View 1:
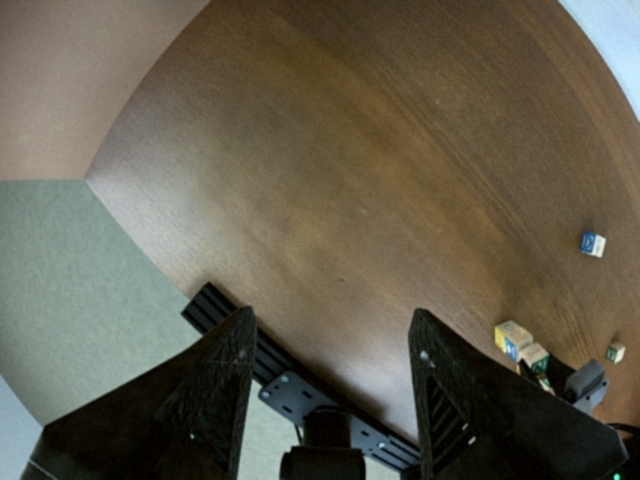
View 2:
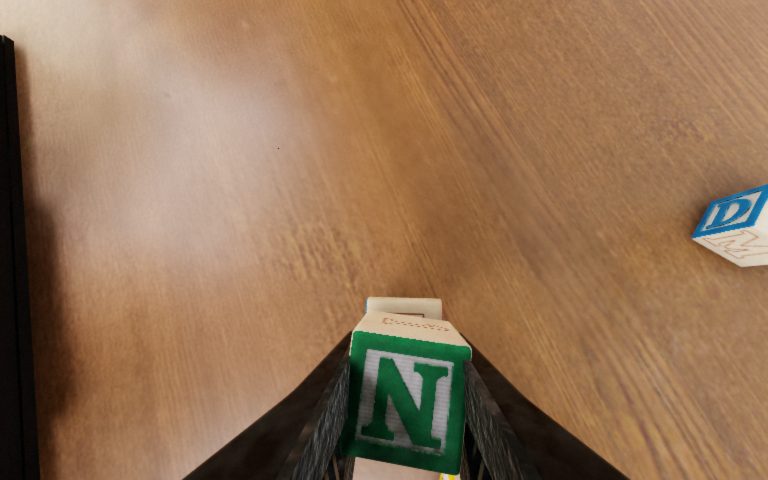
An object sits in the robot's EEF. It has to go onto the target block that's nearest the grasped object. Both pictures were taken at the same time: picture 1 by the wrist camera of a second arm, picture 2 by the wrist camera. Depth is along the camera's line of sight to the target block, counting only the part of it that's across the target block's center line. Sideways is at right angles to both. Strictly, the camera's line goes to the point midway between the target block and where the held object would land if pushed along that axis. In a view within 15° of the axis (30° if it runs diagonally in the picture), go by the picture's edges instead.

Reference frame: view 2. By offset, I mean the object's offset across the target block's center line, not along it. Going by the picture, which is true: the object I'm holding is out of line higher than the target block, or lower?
lower
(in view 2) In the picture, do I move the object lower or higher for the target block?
Move it higher in the picture.
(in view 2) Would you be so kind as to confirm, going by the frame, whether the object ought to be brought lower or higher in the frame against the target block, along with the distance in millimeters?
Higher, 5.8 mm
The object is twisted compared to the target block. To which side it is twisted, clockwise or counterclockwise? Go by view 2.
Clockwise
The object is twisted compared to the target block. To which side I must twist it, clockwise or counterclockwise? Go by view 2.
Counterclockwise
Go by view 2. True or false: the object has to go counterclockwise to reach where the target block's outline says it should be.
True.
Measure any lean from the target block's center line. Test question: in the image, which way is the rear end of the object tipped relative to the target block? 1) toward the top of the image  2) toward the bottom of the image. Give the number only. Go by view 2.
2
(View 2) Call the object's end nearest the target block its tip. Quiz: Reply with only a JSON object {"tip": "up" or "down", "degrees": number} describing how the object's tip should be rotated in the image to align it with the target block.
{"tip": "down", "degrees": 7}
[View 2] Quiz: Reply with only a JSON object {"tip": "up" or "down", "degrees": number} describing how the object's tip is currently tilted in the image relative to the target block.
{"tip": "up", "degrees": 7}
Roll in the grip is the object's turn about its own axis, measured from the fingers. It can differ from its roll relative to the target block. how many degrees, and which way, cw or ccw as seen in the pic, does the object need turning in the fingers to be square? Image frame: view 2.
7° ccw
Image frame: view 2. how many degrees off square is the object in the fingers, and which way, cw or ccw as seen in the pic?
7° cw
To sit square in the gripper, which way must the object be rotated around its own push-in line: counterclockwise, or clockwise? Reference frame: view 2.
It must be rotated counterclockwise, by 7 degrees.
